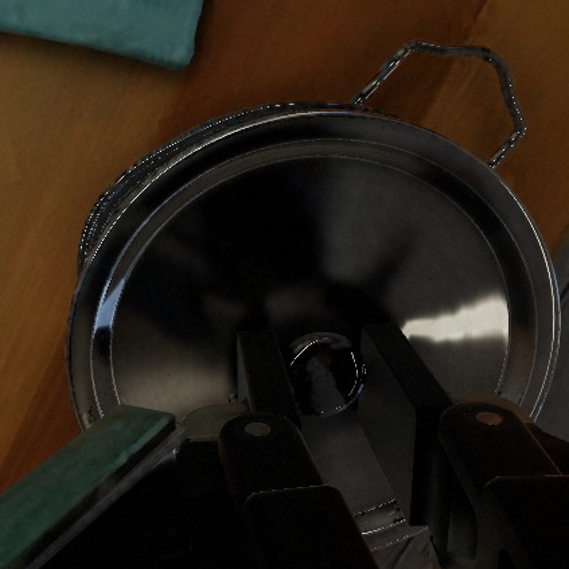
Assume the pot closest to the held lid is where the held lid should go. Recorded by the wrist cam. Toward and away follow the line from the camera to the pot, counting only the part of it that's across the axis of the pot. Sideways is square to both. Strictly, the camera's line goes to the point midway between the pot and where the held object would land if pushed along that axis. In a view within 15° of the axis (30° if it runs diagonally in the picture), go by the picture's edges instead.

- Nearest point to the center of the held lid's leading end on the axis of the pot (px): (315, 351)

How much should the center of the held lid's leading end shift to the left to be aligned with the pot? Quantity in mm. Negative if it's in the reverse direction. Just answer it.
-0.9
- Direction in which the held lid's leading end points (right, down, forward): [-0.03, -0.34, 0.94]
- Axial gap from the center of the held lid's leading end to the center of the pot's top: 26.9 mm
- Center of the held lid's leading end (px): (310, 351)
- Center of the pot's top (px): (293, 309)

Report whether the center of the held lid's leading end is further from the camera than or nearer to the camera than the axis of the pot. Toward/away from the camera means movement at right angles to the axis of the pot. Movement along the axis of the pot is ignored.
Nearer

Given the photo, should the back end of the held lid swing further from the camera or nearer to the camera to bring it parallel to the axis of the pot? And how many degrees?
4 degrees nearer
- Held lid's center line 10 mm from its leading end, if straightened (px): (320, 370)
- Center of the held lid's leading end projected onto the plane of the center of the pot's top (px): (288, 309)
